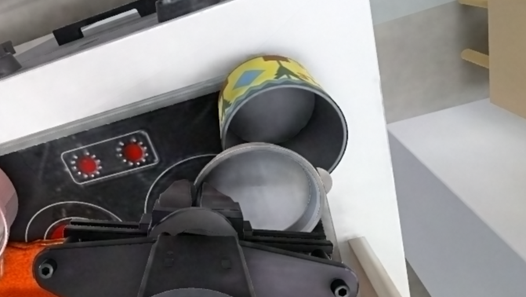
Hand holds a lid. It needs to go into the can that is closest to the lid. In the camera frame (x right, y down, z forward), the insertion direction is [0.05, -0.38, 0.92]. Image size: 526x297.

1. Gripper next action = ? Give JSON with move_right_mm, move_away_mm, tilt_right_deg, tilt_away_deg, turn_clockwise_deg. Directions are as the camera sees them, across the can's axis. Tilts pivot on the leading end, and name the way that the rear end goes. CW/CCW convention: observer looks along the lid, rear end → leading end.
{"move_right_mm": 21.1, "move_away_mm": -18.6, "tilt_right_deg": -1, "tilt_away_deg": 0, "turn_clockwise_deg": 0}
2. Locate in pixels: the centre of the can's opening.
(283, 142)
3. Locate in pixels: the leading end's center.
(254, 192)
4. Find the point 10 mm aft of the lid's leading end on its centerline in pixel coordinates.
(257, 204)
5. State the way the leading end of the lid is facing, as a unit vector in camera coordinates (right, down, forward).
[0.04, -0.37, 0.93]
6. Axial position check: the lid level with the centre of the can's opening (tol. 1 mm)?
No
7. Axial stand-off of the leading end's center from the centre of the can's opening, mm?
8.6 mm
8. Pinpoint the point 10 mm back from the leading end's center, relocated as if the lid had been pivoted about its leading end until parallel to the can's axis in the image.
(256, 205)
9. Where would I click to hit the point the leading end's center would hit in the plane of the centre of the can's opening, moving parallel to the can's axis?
(252, 181)
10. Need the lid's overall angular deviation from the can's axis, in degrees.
1 degree
